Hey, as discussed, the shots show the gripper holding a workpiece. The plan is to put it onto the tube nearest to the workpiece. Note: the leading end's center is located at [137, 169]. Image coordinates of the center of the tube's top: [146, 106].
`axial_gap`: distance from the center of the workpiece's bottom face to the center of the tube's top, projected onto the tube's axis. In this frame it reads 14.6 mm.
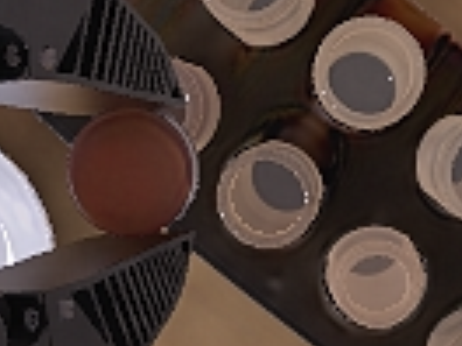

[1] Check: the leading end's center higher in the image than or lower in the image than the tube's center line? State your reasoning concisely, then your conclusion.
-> Leading end at [137, 169], tube at [146, 106]
Gap along the axis ≈ 14.6 mm
Pushed straight on, it lands at [151, 166]
Its miss has a component of 59.5 px toward the bottom of the picture
Scale that way ≈ 3.86 px/mm
Offset = 59.5 / 3.86 = 15.4 mm
Final answer: Lower
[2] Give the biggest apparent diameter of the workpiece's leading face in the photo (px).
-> 128
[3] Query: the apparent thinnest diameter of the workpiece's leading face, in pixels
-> 123
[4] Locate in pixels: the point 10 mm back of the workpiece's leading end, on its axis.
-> [131, 171]
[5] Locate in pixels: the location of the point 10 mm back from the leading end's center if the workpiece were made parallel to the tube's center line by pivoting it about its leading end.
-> [126, 172]
